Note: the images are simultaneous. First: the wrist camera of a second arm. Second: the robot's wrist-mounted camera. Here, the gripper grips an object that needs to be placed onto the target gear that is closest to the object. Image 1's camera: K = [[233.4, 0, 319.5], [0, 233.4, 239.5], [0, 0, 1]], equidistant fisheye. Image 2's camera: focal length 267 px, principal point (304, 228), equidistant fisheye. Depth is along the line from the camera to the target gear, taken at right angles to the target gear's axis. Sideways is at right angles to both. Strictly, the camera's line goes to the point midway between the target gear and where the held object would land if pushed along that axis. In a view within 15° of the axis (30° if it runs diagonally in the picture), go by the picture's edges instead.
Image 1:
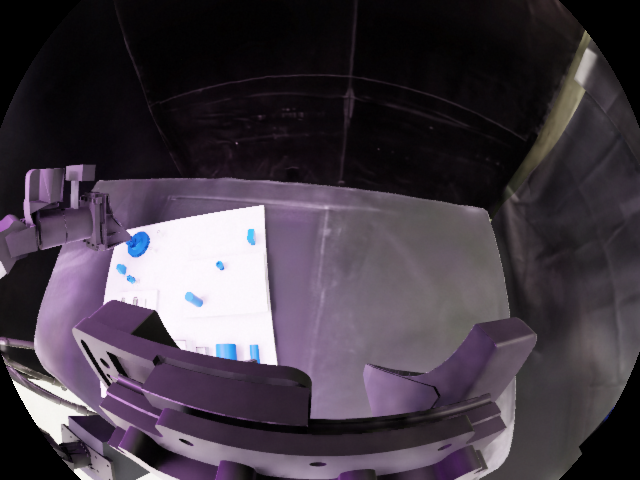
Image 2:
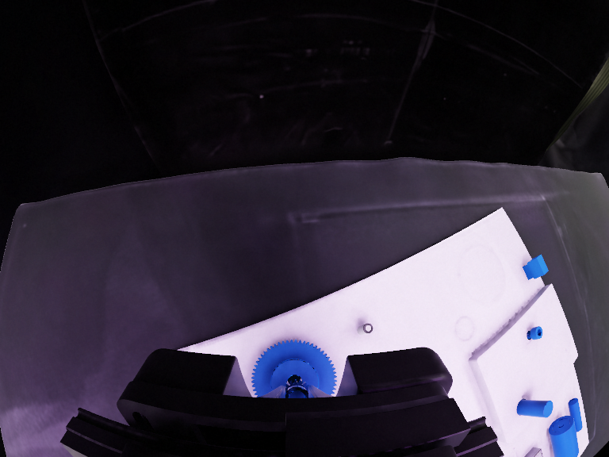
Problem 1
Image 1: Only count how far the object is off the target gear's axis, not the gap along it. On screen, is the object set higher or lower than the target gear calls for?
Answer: lower
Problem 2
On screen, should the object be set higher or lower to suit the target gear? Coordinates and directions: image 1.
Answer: higher
